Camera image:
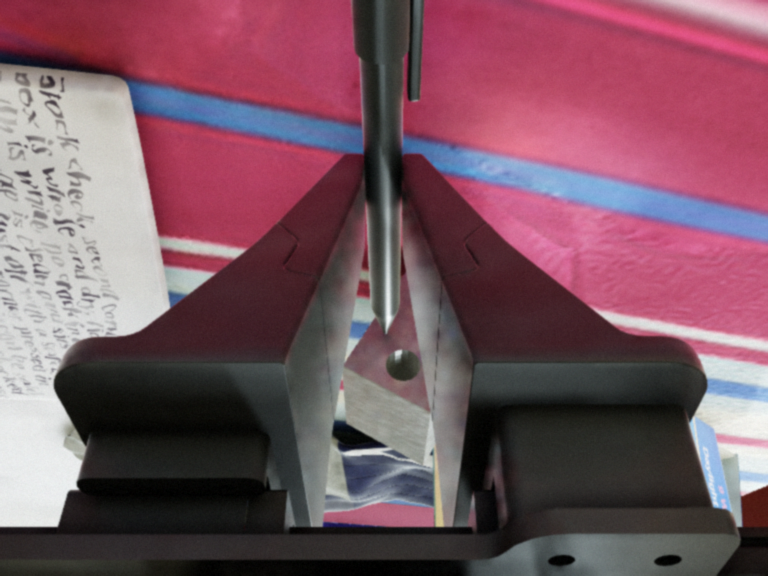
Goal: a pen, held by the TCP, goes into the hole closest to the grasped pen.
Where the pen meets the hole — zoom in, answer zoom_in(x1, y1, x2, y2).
zoom_in(320, 270, 460, 410)
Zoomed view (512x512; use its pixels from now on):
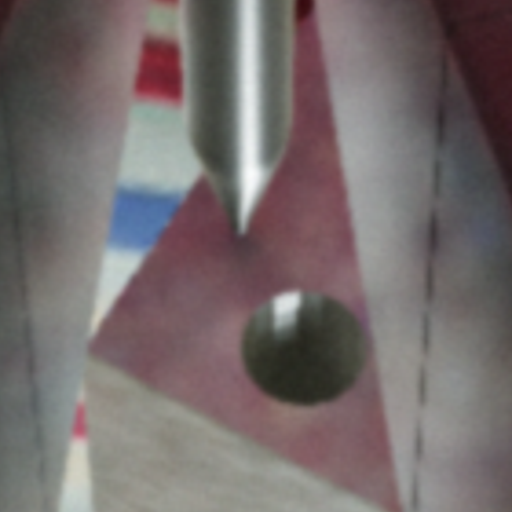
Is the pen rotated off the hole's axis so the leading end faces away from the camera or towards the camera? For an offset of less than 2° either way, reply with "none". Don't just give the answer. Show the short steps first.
Leading end at (240, 230)
20 mm back along its center line: (238, 92)
If it were straight, that would be at (242, 88)
The difference has a component of 4.0 px towards the camera
At about 12.59 px/mm, that's 4.0 / 12.59 = 0.3 mm
Its tail end leans asin(0.3 / 20) = 1° that way, so its leading end points away from the camera
So: none
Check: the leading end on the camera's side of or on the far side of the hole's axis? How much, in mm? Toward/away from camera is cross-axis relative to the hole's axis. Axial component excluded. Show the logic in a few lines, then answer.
Leading end at (240, 230), hole at (304, 348)
Gap along the axis ≈ 0.3 mm
Pushed straight in, it lands at (240, 232)
Its miss has a component of 112.9 px away from the camera
Scale that way ≈ 12.2 px/mm
Offset = 112.9 / 12.2 = 9.3 mm
So: 9.3 mm to the far side
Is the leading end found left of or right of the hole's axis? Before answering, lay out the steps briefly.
Leading end at (240, 230), hole at (304, 348)
Gap along the axis ≈ 0.3 mm
Pushed straight in, it lands at (240, 232)
Its miss has a component of 68.5 px left
Scale that way ≈ 13.73 px/mm
Offset = 68.5 / 13.73 = 5.0 mm
So: Left
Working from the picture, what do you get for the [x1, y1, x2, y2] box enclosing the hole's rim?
[240, 291, 367, 406]
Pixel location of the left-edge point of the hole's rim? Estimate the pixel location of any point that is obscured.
(239, 345)
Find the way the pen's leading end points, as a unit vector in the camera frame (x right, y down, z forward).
[0.01, 0.52, 0.86]
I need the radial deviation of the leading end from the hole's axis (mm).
10.5
